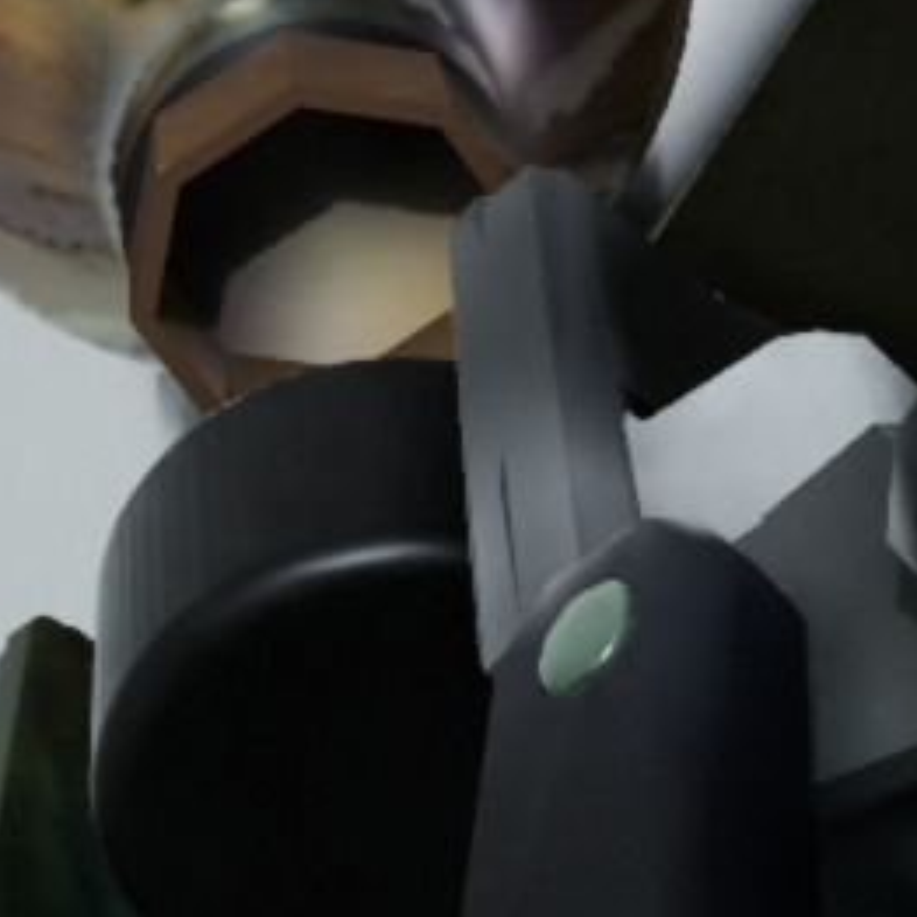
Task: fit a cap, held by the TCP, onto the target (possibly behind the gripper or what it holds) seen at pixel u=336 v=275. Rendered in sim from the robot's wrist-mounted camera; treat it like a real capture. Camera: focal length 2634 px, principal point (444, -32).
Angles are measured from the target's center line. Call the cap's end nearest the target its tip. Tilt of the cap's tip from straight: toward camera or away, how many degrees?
Toward, 7.1°
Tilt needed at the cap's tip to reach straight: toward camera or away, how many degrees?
Away, 7.1°
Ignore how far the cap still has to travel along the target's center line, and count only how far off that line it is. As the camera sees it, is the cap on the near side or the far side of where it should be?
the far side
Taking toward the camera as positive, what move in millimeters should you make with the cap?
8 mm
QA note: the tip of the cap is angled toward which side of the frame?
Right
